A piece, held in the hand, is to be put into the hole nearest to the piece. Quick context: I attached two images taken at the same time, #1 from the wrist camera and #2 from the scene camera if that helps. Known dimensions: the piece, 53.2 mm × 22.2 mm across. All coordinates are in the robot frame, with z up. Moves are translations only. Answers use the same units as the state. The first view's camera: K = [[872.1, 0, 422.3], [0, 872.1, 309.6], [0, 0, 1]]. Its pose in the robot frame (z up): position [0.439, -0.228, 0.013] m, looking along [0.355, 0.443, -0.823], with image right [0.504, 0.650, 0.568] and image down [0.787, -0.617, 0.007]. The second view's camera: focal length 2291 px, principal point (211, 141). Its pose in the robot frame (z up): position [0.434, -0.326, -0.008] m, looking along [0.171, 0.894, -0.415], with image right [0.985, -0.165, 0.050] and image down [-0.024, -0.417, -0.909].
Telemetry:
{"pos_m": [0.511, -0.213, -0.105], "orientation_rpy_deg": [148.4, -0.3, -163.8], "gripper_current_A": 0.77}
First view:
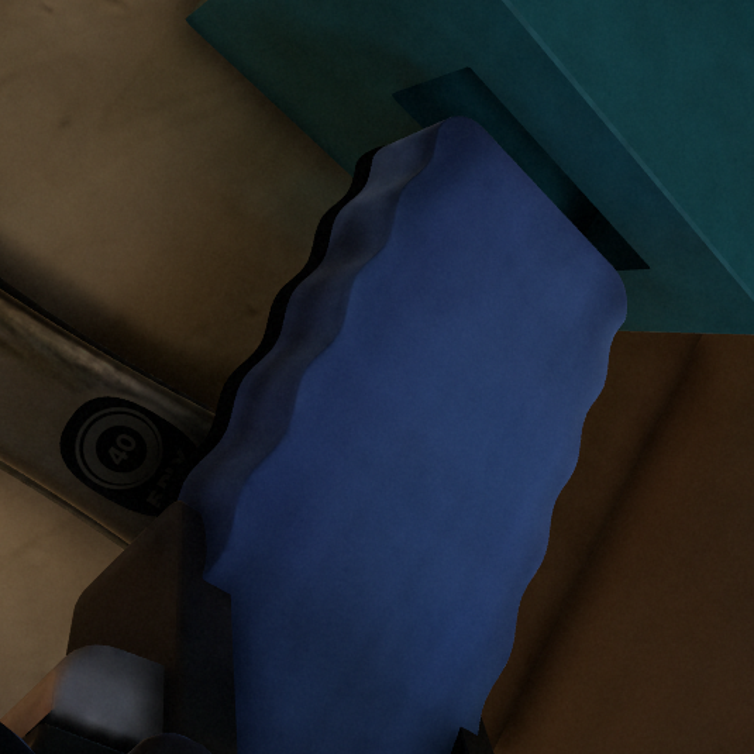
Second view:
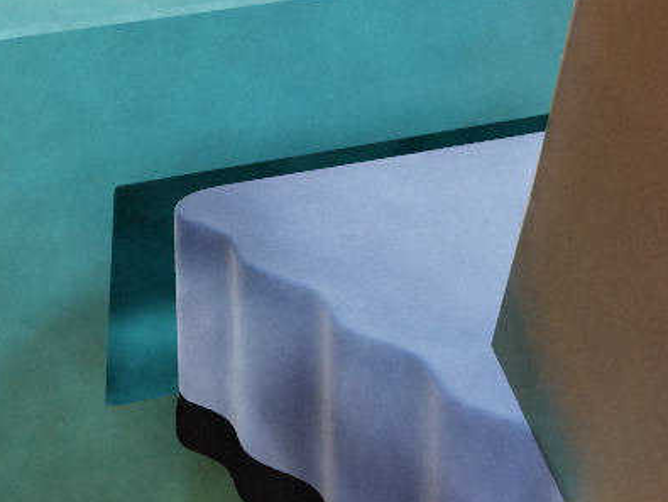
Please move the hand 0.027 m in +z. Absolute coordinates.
[0.511, -0.213, -0.078]
